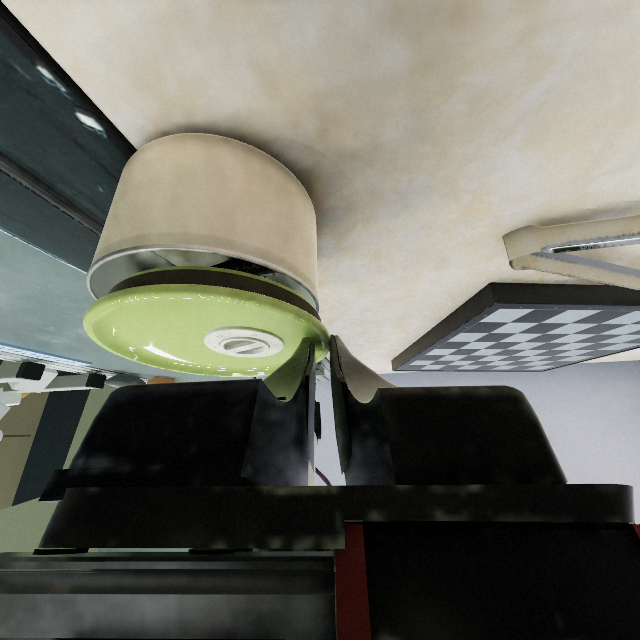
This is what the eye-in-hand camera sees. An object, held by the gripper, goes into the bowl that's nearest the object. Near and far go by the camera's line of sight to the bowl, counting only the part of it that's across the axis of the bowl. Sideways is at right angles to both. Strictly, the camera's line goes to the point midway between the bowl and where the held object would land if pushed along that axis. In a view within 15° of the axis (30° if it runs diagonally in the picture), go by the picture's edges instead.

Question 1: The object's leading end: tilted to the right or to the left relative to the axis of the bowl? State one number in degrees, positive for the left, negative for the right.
0
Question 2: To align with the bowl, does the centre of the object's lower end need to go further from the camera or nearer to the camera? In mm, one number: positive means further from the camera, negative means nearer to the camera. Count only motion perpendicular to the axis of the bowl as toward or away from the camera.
-1.1
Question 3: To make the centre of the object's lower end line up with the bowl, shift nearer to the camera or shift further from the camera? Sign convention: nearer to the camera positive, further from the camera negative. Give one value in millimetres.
1.1
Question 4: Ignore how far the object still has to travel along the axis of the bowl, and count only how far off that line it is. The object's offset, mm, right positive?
5.3 mm
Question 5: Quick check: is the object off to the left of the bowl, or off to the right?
It's off to the right.
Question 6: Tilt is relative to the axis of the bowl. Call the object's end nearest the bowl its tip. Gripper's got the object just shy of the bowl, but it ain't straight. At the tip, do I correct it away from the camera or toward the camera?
Toward
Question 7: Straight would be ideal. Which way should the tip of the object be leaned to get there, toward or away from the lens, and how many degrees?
Toward the lens, 4°
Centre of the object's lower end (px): (225, 323)
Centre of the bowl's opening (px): (217, 309)
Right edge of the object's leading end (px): (314, 334)
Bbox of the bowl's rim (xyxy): [93, 249, 316, 340]
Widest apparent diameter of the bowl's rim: 224 px
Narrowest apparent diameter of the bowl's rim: 84 px
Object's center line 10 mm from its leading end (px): (223, 339)
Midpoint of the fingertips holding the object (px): (322, 332)
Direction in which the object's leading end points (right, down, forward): [-0.03, -0.90, 0.43]
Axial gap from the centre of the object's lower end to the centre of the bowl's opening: 6.9 mm
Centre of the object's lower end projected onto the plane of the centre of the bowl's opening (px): (226, 311)
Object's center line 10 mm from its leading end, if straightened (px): (223, 340)
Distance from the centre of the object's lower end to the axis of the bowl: 5.4 mm
